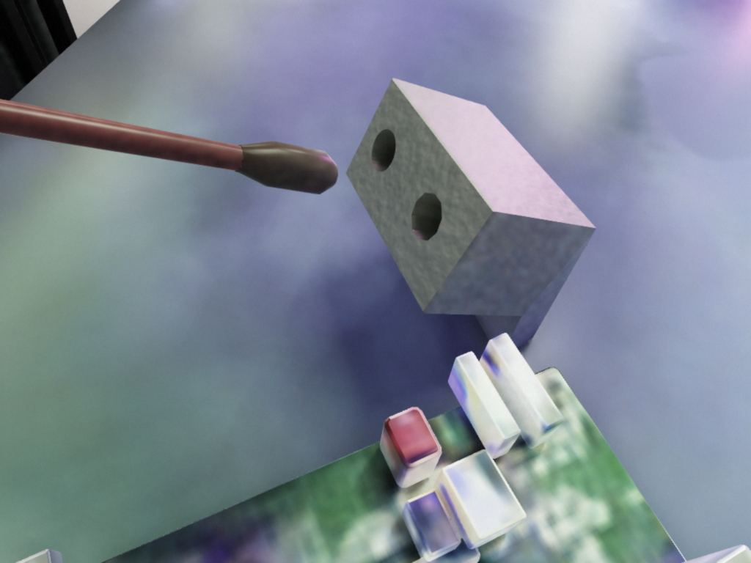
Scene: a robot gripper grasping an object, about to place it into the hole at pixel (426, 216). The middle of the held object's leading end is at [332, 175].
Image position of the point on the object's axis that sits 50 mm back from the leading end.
[55, 126]
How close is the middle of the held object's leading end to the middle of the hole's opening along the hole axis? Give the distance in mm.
32.4 mm
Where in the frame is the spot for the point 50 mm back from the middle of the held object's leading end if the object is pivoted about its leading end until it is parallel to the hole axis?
[55, 126]
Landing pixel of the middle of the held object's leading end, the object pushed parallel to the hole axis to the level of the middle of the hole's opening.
[451, 196]
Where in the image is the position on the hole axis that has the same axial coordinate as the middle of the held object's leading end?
[310, 199]
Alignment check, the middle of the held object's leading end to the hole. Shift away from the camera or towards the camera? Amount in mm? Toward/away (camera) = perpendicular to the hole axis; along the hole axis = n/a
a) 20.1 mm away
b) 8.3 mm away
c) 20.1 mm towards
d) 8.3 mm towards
b
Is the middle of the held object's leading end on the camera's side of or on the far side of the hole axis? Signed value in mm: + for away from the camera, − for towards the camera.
-8.3
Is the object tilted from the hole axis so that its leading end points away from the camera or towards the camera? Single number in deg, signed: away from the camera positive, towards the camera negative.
-0.5
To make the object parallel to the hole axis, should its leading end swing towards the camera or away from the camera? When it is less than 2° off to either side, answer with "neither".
neither
